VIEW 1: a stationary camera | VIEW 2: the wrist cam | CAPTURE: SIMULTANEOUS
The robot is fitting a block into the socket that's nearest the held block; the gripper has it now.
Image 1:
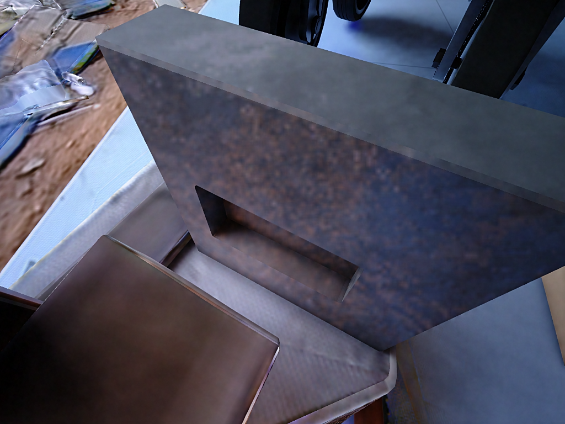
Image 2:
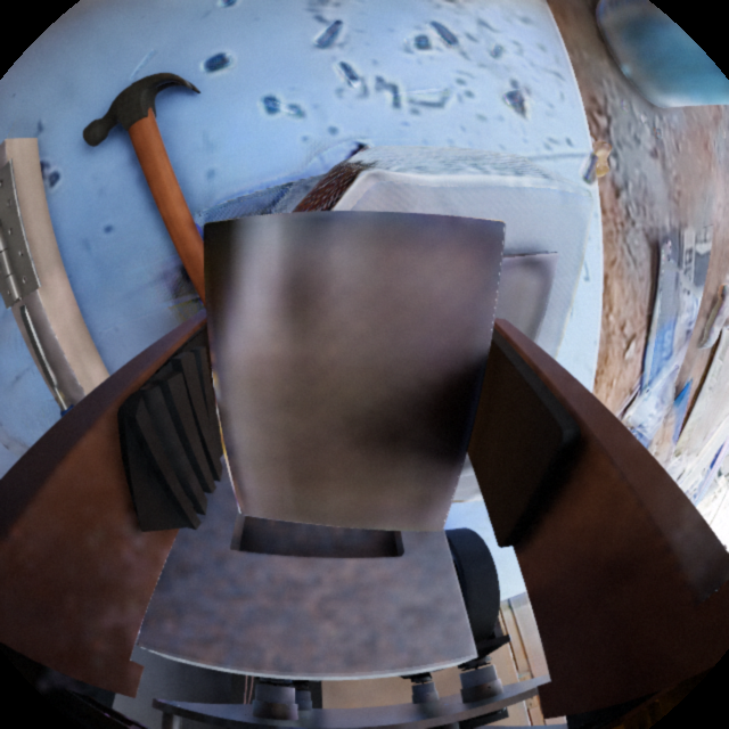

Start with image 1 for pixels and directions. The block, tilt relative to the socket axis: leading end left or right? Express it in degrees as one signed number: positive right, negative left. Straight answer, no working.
-3
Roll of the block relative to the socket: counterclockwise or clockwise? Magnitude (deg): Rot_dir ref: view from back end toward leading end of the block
clockwise, 5°
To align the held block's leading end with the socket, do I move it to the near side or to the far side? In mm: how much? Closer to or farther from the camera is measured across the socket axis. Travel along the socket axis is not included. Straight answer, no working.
far side, 4.6 mm
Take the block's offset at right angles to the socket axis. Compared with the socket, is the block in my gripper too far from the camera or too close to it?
It's too close to the camera.
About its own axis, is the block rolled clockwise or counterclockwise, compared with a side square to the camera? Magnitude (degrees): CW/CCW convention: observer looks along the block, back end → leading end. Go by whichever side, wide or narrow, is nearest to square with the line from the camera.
counterclockwise, 17°
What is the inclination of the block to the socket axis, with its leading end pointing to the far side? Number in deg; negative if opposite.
-11
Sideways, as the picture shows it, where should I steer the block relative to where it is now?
Further right
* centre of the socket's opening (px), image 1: (272, 248)
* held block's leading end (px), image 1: (201, 288)
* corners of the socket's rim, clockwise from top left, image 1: (193, 184), (366, 267), (340, 303), (212, 236)
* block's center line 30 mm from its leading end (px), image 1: (125, 408)
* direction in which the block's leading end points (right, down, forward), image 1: [0.47, -0.81, 0.34]
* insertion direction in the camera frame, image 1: [0.48, -0.71, 0.51]
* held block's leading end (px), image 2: (344, 496)
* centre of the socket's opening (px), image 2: (316, 517)
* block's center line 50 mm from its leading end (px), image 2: (349, 301)
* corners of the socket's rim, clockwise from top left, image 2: (244, 478), (391, 480), (405, 555), (229, 553)
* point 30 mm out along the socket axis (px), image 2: (312, 457)
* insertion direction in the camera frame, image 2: [-0.07, 0.86, 0.50]
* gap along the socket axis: 22.9 mm
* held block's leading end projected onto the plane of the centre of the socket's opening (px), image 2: (342, 536)
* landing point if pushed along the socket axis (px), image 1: (248, 224)
